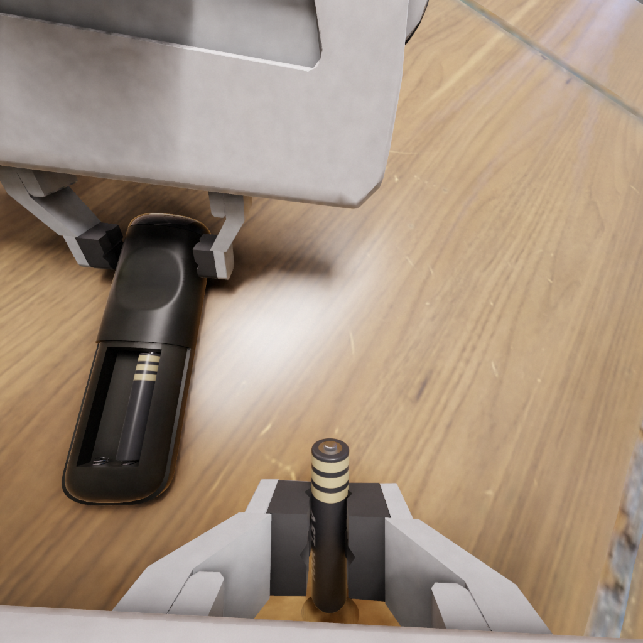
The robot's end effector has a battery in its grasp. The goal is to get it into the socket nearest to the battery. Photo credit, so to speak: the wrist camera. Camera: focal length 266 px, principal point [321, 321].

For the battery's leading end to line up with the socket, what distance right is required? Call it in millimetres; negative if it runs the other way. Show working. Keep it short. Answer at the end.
Leading end at [329, 593], socket at [330, 611]
Gap along the axis ≈ 3.9 mm
Pushed straight in, it lands at [328, 610]
Its miss has a component of 1.2 px left
Scale that way ≈ 3.59 px/mm
Offset = 1.2 / 3.59 = 0.3 mm
Final answer: 0.3
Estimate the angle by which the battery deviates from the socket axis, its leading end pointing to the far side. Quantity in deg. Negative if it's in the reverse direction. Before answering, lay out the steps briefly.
If it were straight, the battery would be seen about 61° from end-on
It's seen about 39° from end-on
Its rear end leans 61 - 39 = 22° to the near side, so its leading end points to the far side
Final answer: 22
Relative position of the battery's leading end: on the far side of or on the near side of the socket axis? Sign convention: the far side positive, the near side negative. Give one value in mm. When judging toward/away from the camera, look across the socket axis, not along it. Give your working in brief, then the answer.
Leading end at [329, 593], socket at [330, 611]
Gap along the axis ≈ 3.9 mm
Pushed straight in, it lands at [328, 610]
Its miss has a component of 0.7 px to the far side
Scale that way ≈ 2.7 px/mm
Offset = 0.7 / 2.7 = 0.3 mm
Final answer: 0.3
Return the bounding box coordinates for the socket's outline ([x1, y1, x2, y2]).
[301, 591, 359, 635]
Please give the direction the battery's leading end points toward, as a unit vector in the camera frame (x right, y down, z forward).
[0.00, 1.00, 0.10]
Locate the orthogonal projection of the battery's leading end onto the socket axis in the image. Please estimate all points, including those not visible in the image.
[330, 593]
